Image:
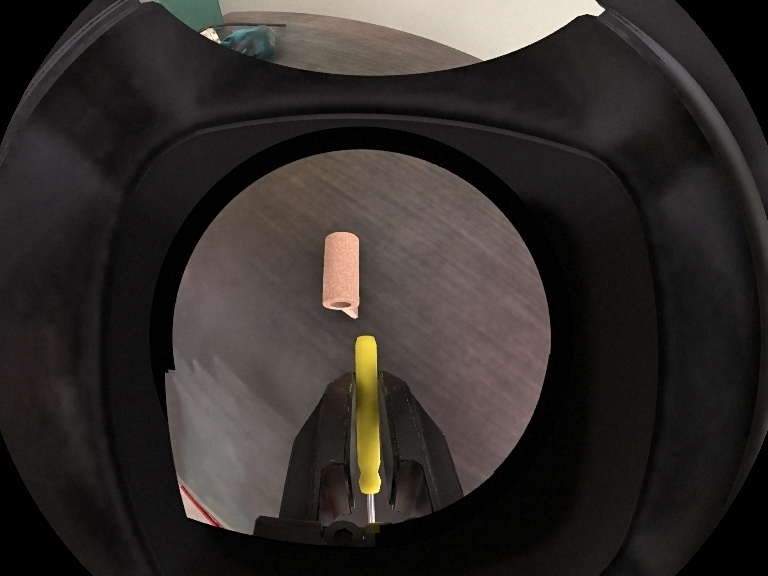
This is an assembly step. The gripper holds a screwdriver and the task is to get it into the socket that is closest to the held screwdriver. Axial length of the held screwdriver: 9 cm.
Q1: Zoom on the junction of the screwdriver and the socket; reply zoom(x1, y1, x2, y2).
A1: zoom(280, 250, 460, 430)
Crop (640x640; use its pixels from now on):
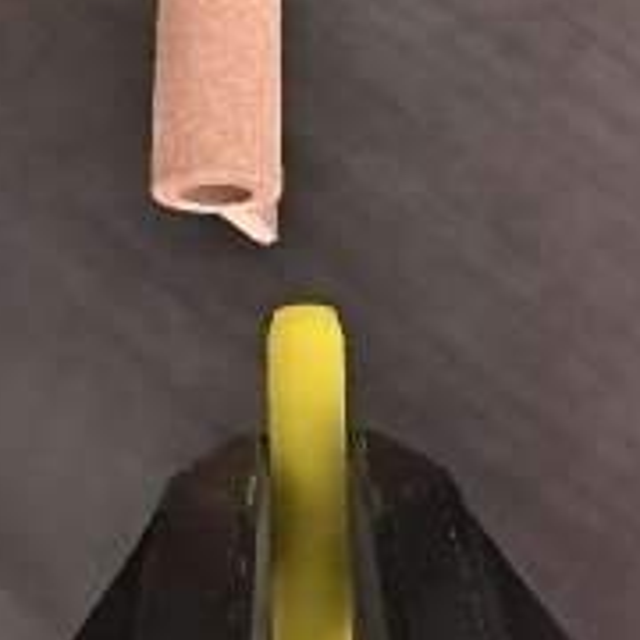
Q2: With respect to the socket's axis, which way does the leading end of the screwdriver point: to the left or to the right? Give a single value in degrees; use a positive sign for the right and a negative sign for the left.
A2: +1
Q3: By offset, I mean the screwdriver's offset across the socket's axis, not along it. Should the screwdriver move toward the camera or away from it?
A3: away
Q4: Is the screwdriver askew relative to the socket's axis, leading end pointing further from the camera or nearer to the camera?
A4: Further
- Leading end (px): (305, 312)
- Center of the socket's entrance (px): (216, 195)
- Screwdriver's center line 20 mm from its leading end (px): (308, 487)
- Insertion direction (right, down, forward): [-0.04, -0.94, 0.34]
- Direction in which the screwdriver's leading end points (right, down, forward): [-0.03, -0.91, 0.41]
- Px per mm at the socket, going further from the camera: 2.3
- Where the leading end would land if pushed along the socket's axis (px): (301, 171)
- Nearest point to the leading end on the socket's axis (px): (216, 326)
